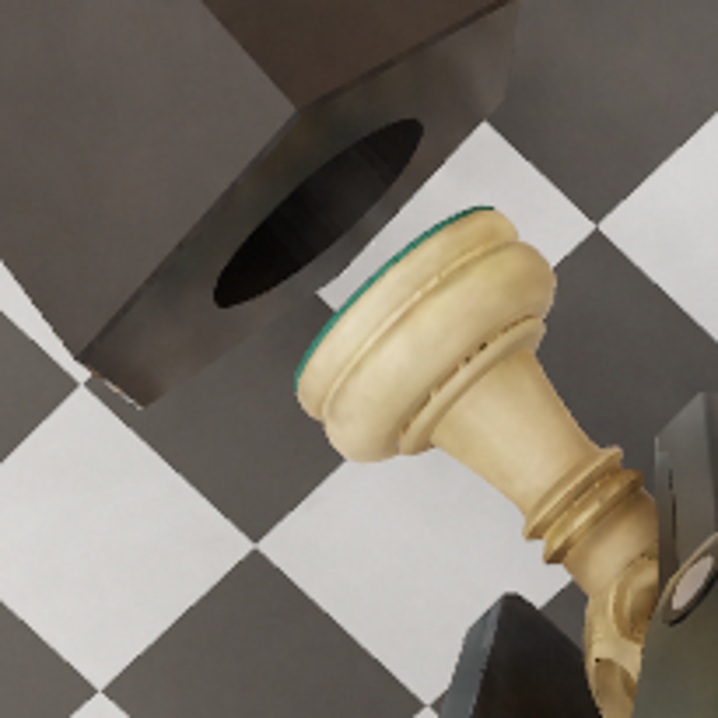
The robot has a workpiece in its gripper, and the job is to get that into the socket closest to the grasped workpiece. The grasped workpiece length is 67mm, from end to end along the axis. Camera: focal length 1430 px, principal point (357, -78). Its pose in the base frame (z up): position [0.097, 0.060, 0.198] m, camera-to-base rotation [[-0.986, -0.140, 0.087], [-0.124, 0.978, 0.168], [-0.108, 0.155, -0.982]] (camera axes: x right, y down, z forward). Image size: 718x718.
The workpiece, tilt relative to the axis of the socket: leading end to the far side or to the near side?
Far side

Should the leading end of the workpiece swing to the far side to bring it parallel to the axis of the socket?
No

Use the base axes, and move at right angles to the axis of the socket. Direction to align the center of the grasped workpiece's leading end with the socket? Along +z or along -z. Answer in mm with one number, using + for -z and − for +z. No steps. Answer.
0.6

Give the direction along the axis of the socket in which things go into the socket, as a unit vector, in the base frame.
[0.77, -0.52, -0.38]

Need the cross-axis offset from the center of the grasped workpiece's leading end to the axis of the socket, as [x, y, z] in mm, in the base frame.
[-0.1, 0.3, -0.6]

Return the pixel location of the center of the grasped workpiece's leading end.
(397, 298)

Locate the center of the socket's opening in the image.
(323, 212)

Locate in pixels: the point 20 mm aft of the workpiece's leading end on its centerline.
(535, 456)

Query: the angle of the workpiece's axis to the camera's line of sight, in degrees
75

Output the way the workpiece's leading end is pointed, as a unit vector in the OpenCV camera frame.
[-0.64, -0.62, 0.46]

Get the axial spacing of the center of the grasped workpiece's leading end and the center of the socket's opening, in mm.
11.8

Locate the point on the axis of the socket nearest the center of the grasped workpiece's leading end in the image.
(398, 298)

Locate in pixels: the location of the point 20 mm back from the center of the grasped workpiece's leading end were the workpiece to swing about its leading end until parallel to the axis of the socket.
(535, 459)

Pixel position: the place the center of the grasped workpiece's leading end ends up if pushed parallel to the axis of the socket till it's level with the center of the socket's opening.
(321, 211)
